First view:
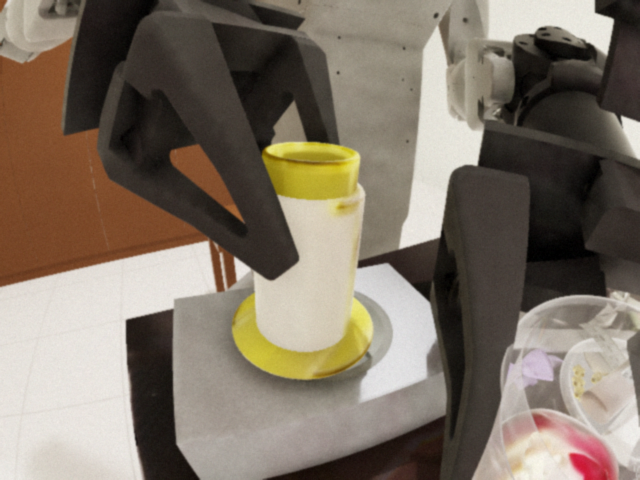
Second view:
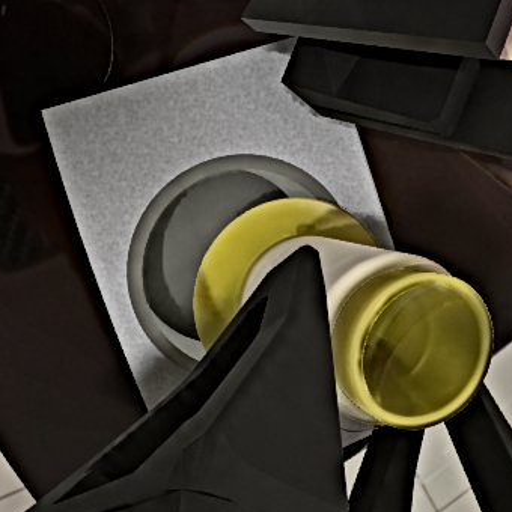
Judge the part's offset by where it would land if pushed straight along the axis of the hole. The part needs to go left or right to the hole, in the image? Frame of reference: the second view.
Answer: Left

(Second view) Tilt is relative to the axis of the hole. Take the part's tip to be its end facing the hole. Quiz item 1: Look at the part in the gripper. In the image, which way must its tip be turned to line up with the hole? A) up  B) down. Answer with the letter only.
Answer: A

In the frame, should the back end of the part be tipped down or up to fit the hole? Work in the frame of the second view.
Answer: down

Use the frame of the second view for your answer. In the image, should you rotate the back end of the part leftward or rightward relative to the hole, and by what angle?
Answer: Leftward, 2°

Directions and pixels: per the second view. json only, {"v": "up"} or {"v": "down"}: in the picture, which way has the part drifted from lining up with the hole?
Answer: {"v": "down"}
